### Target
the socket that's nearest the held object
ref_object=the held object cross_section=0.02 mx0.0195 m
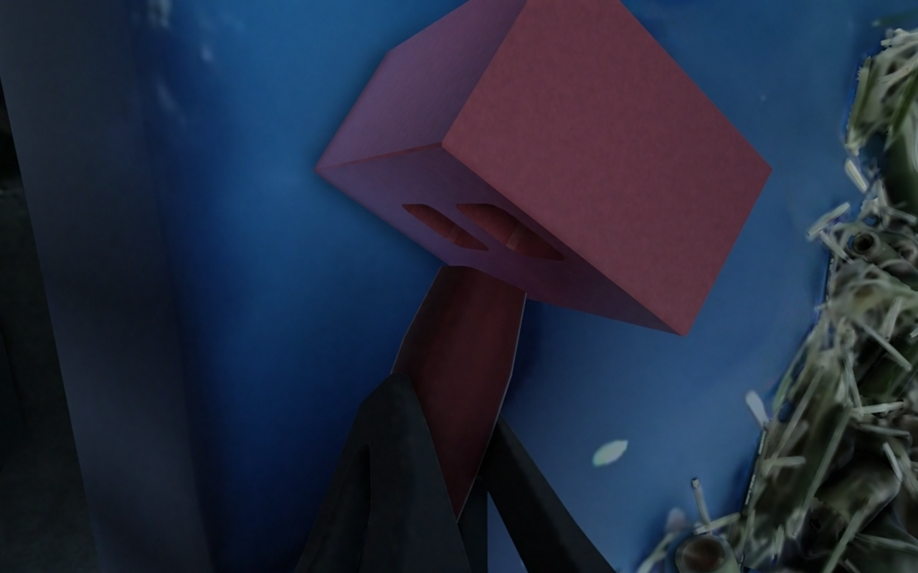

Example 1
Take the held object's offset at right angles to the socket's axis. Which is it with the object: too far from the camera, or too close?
Too far from the camera, 2.4 mm.
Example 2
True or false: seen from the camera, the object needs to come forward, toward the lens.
True
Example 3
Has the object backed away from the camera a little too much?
Yes
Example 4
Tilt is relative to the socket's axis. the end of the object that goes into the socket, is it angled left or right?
left
